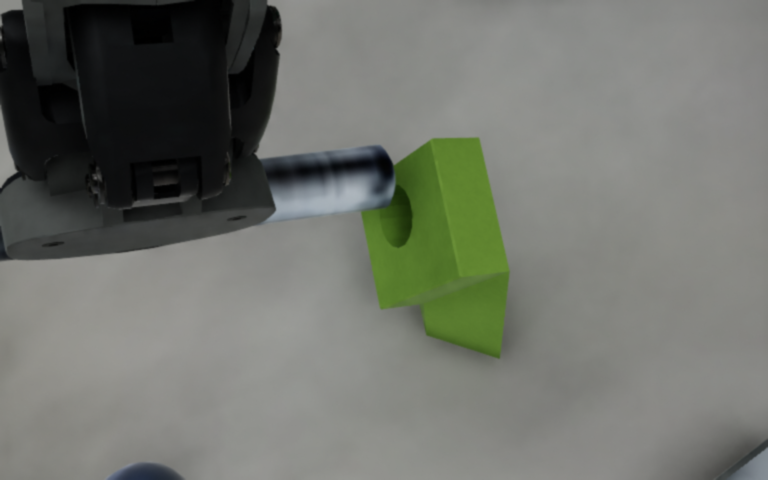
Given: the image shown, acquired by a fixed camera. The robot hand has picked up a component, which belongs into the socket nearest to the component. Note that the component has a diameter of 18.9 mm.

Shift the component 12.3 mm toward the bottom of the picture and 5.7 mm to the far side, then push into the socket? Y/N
No. Tilt the component's tail end 4° toward the top of the picture and 8° to the near side, pivoting on its leading end. Then make that move, and slide it straight in.
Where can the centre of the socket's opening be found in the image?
[395, 215]
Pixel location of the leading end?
[386, 175]
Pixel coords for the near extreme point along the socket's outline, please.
[412, 215]
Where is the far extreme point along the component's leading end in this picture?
[375, 176]
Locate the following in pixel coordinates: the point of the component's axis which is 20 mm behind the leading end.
[323, 183]
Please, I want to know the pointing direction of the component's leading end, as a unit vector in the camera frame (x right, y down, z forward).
[0.92, -0.14, 0.37]
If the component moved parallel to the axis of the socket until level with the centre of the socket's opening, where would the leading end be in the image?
[402, 174]
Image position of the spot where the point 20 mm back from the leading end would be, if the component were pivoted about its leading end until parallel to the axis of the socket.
[326, 178]
